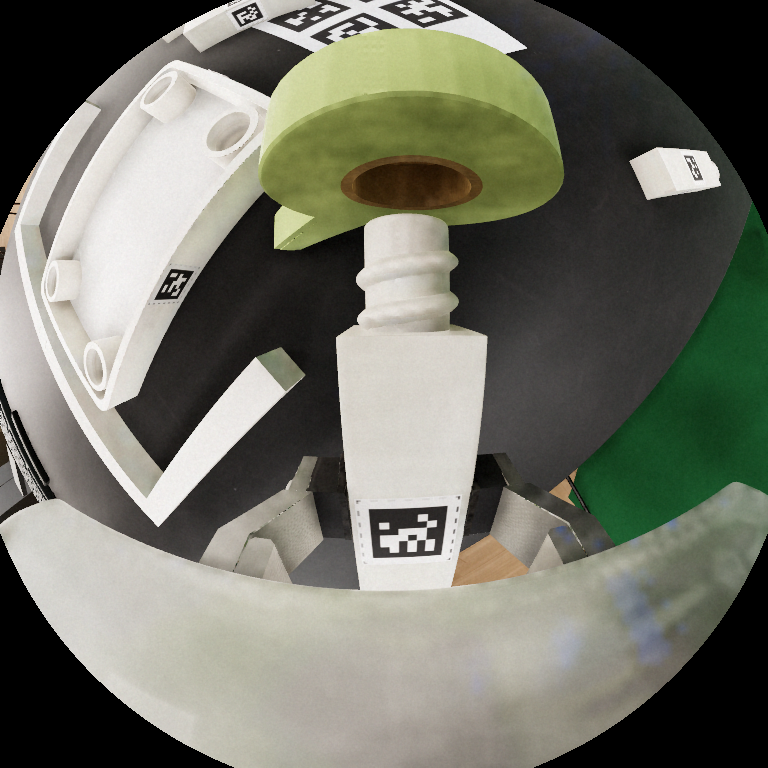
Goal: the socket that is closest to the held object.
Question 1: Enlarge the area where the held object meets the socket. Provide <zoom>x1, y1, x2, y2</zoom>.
<zoom>160, 80, 620, 540</zoom>
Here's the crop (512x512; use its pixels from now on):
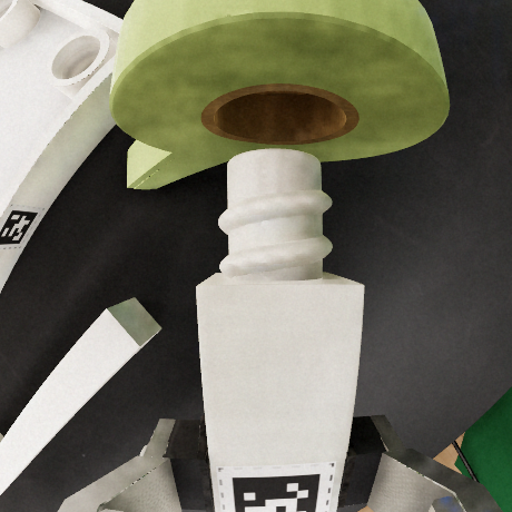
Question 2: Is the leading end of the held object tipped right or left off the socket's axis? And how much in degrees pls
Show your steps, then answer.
Leading end at [273, 160]
50 mm back along its center line: [275, 379]
If it were straight, that would be at [273, 380]
The difference has a component of 2.6 px right
At about 4.22 px/mm, that's 2.6 / 4.22 = 0.6 mm
Its rear end leans asin(0.6 / 50) = 1° that way, so its leading end points left
Answer: Left, 1°
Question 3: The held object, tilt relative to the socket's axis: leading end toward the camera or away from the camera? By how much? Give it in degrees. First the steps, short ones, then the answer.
If it were straight, the held object would be seen about 73° from end-on
It's seen about 74° from end-on
Its rear end leans 74 - 73 = 1° away from the camera, so its leading end points toward the camera
Answer: Toward, 1°
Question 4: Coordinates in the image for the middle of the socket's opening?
[280, 120]
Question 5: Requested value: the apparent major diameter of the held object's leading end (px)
94 px
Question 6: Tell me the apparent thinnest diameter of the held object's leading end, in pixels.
25 px
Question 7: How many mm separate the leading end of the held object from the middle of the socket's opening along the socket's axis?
9.9 mm
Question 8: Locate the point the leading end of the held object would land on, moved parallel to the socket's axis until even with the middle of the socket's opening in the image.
[273, 121]
